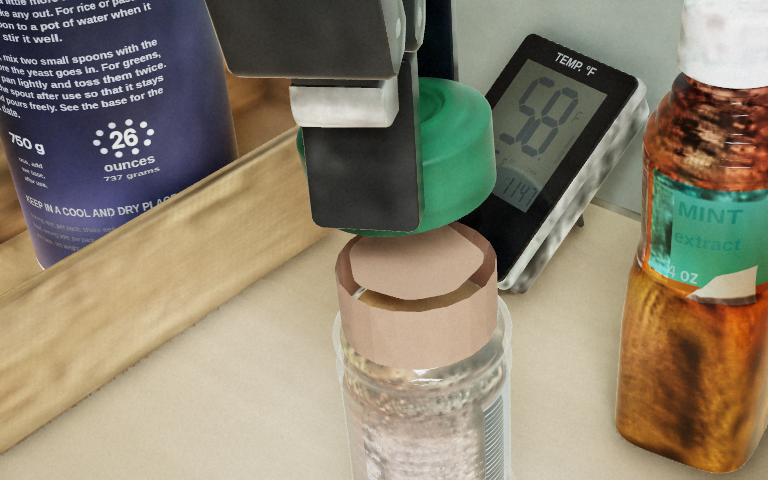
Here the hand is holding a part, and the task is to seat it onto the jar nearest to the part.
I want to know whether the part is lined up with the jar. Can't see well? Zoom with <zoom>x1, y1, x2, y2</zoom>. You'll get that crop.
<zoom>270, 70, 520, 320</zoom>
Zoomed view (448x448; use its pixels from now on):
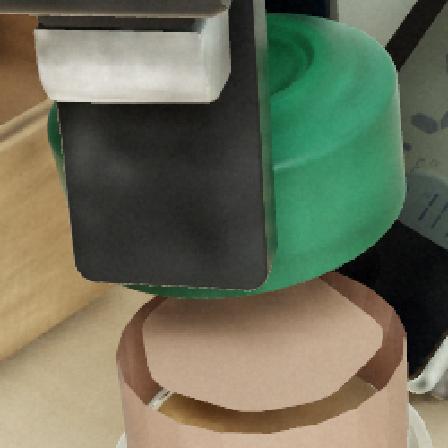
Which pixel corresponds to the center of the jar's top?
(258, 335)
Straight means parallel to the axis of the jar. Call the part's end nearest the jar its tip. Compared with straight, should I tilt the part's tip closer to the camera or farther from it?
Farther from the camera.
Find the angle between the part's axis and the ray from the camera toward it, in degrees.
60.0
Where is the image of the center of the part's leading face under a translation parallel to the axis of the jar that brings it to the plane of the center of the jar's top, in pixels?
(247, 308)
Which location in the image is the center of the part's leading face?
(240, 207)
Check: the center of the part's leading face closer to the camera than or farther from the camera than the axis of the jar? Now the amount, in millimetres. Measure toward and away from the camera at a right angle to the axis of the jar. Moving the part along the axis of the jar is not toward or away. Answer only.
6 mm farther
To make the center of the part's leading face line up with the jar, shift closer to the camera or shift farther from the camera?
closer
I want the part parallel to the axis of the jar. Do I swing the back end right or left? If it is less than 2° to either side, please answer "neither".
right
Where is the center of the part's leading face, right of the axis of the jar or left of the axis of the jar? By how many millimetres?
1 mm left
